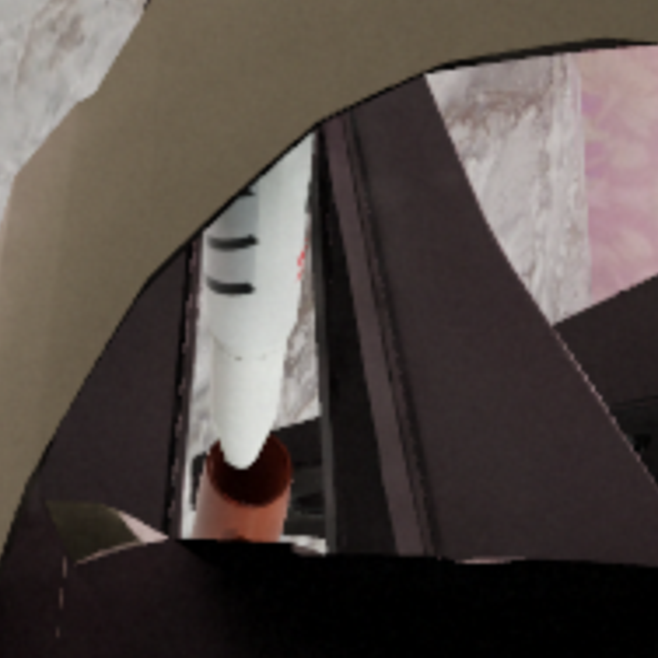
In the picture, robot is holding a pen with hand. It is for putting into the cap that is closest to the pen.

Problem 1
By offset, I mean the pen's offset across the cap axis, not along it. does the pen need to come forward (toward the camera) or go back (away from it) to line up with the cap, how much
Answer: back, 2.2 mm

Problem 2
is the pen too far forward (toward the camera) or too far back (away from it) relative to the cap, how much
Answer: too far forward, 2.2 mm

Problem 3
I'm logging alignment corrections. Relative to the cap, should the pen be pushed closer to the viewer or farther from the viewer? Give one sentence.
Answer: It should be pushed farther from the viewer.

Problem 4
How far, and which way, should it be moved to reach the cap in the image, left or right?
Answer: 1.2 mm right

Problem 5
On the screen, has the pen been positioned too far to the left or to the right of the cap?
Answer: It has been positioned too far to the left.

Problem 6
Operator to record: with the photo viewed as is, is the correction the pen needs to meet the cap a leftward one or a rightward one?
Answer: Rightward

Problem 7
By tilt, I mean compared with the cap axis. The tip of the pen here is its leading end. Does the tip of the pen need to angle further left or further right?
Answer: Further left

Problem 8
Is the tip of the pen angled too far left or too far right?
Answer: Too far right

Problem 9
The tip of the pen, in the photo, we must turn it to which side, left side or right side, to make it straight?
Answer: left

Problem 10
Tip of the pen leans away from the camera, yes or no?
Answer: No
